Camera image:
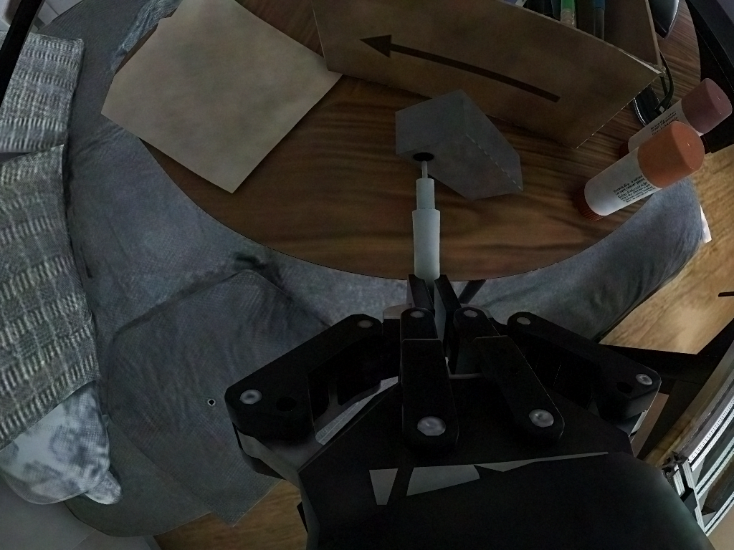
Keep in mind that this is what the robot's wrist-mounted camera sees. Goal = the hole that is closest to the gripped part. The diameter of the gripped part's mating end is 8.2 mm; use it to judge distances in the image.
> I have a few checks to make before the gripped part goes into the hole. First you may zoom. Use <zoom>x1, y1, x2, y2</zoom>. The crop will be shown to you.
<zoom>370, 140, 470, 240</zoom>
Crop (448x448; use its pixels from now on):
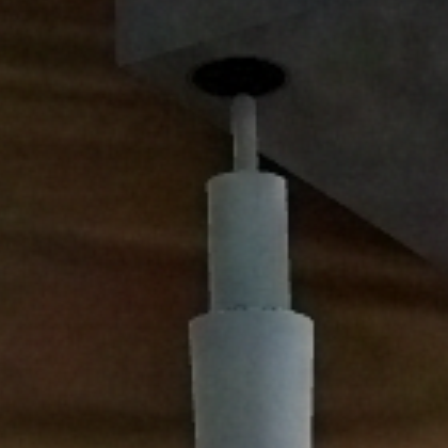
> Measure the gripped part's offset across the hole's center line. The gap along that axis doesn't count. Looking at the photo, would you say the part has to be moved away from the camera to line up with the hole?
No
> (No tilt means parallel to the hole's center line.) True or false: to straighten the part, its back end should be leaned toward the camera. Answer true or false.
true
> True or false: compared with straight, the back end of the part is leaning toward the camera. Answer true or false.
false
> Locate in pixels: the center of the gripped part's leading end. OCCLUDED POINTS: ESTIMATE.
(243, 93)
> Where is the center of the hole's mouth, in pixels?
(238, 78)
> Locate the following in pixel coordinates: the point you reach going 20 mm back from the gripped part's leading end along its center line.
(249, 273)
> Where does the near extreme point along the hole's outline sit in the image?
(237, 57)
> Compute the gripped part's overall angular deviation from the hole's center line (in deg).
4.7
